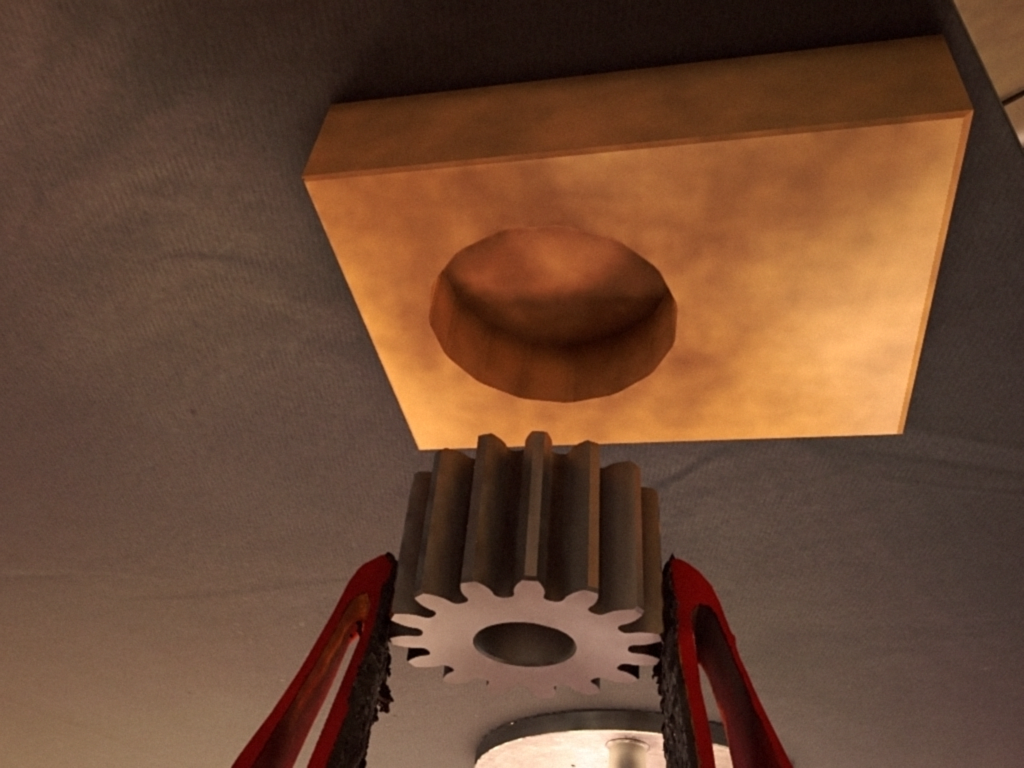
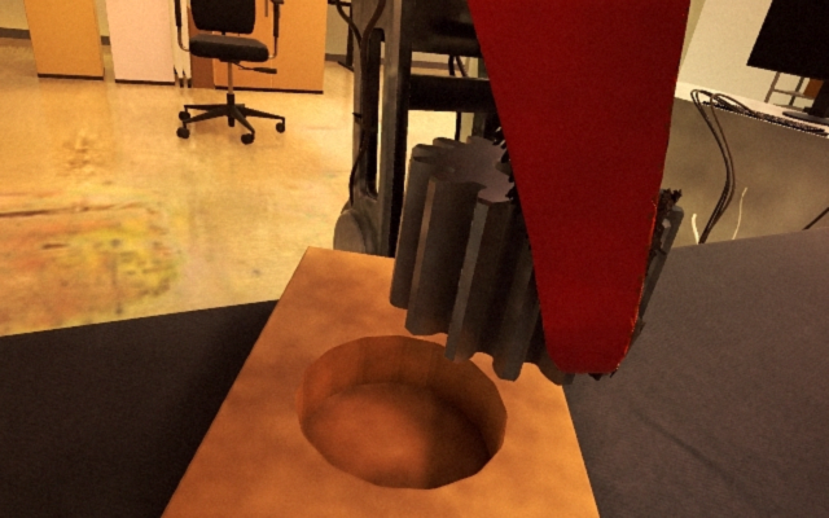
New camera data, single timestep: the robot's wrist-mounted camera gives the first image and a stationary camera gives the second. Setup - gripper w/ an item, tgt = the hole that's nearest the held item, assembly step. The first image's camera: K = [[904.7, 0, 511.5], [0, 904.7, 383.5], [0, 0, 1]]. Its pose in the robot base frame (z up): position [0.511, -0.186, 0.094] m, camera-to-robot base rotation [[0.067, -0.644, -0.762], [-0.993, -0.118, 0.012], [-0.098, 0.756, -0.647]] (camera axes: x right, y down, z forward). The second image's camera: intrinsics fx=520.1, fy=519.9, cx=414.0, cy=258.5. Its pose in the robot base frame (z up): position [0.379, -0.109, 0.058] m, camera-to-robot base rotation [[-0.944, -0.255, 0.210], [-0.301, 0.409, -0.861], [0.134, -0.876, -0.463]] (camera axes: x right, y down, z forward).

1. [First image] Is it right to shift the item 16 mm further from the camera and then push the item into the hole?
No. That move goes the wrong way. Move the item 16 mm nearer to the camera. Then push it straight in.
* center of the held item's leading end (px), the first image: (533, 504)
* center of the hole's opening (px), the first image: (551, 323)
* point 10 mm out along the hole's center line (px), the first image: (547, 364)
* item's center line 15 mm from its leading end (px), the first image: (528, 584)
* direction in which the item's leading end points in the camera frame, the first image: [0.07, -0.76, 0.64]
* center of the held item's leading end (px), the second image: (506, 307)
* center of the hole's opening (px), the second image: (402, 399)
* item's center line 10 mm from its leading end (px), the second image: (519, 258)
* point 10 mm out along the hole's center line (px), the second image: (409, 361)
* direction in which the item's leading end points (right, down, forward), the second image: [-0.15, 0.89, 0.44]
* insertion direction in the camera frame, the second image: [-0.13, 0.88, 0.46]
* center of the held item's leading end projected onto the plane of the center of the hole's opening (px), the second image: (476, 421)
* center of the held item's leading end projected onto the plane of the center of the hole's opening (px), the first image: (545, 381)
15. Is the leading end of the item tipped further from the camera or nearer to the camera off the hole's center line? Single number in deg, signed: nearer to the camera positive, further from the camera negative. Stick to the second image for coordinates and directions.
1.5
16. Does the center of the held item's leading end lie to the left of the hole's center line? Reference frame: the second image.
no
